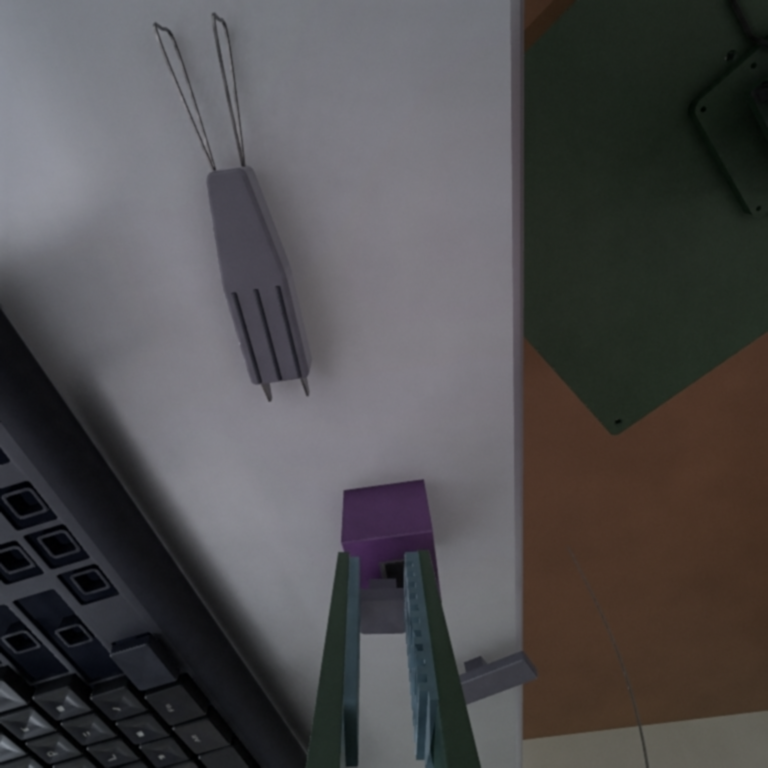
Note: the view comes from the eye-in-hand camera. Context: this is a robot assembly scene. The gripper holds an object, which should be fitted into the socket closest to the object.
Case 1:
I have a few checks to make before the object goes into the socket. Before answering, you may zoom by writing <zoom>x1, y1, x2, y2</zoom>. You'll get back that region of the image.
<zoom>310, 510, 450, 650</zoom>
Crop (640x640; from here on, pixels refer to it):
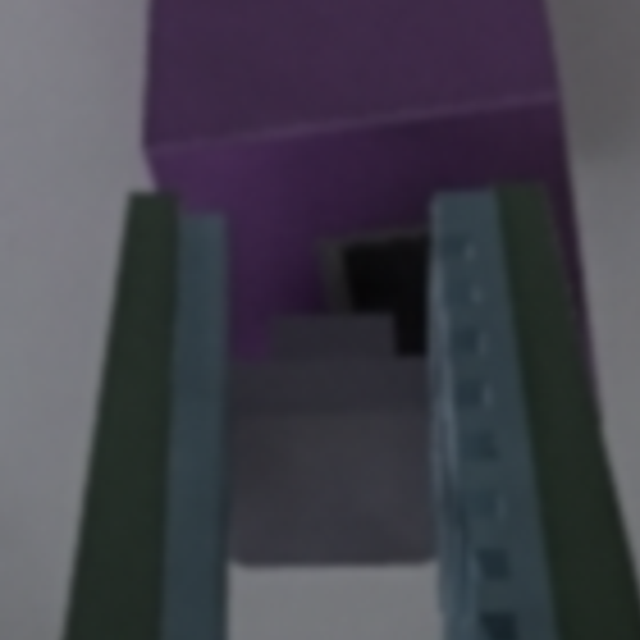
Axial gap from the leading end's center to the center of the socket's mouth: 2 mm
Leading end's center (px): (331, 358)
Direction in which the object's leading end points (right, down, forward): [-0.03, -0.44, 0.90]
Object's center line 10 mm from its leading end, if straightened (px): (336, 478)
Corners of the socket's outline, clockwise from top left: (329, 247), (515, 223), (534, 352), (354, 375)
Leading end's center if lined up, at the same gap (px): (435, 326)
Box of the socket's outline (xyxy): [329, 223, 534, 375]

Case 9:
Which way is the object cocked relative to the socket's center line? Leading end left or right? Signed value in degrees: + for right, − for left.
0

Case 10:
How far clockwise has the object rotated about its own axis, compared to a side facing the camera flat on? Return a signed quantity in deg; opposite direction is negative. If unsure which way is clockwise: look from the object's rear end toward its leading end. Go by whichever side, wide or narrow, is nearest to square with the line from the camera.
2

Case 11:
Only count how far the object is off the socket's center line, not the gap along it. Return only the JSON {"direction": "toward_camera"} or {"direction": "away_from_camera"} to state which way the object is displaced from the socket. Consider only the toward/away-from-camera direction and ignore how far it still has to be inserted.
{"direction": "away_from_camera"}

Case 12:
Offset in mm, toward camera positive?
-3 mm
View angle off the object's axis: 48°

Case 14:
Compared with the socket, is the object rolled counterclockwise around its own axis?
No
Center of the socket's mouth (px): (433, 300)

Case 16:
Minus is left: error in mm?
-8 mm

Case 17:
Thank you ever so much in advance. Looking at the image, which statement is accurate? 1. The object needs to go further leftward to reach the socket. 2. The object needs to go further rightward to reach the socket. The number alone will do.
2
